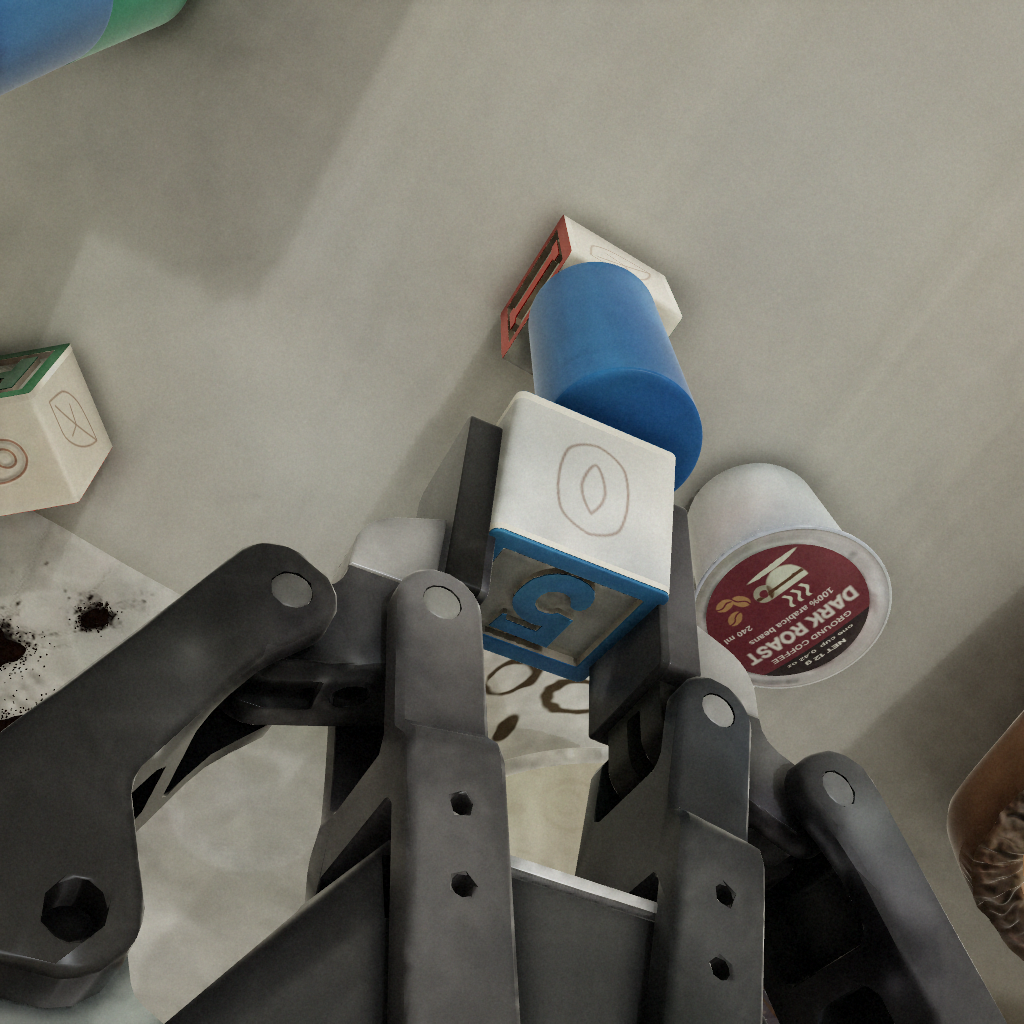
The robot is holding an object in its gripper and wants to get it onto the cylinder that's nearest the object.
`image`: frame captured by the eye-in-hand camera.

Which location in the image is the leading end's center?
(560, 474)
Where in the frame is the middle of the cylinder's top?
(622, 443)
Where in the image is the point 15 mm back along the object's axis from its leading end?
(550, 542)
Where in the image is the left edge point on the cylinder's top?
(541, 458)
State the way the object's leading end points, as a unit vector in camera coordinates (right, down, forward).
[0.13, -0.75, 0.64]
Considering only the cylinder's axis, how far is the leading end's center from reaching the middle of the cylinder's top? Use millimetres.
8.7 mm
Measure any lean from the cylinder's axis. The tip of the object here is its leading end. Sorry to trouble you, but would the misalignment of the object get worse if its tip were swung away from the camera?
No
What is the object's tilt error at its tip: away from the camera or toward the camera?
The tip is off by 17° toward the camera.
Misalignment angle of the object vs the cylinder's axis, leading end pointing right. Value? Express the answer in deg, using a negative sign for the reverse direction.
+12
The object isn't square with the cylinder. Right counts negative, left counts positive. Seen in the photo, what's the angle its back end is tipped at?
12°
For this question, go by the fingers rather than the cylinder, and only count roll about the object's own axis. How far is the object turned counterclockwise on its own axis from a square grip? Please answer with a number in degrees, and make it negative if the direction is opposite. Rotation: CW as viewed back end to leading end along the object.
+1
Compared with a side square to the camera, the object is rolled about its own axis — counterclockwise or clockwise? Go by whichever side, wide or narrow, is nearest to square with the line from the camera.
clockwise
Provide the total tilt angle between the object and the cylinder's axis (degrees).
21
